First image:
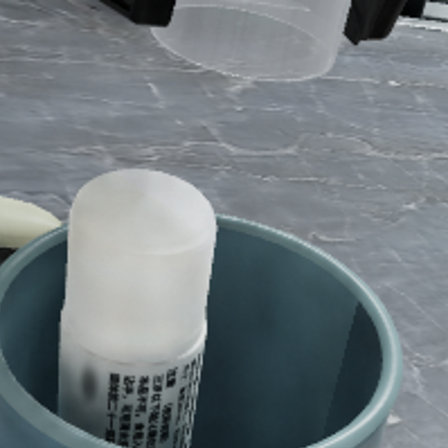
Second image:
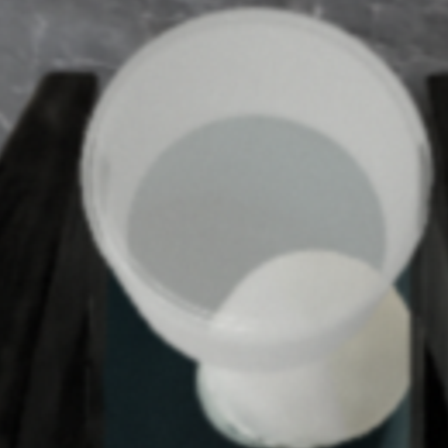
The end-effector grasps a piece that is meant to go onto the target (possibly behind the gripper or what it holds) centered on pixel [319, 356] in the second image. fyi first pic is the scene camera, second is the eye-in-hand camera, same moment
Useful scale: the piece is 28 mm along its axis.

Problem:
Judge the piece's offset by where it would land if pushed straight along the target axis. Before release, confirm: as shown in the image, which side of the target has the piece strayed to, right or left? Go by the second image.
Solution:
Left

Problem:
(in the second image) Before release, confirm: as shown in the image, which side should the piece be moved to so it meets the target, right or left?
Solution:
Right

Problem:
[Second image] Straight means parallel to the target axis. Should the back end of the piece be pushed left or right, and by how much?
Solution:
Right, 4°

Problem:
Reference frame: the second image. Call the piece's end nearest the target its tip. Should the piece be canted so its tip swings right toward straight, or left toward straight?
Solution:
Left

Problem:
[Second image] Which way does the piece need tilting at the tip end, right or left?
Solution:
Left

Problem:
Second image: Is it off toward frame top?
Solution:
Yes

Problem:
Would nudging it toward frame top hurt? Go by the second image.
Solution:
Yes

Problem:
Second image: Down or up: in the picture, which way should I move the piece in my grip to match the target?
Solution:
down
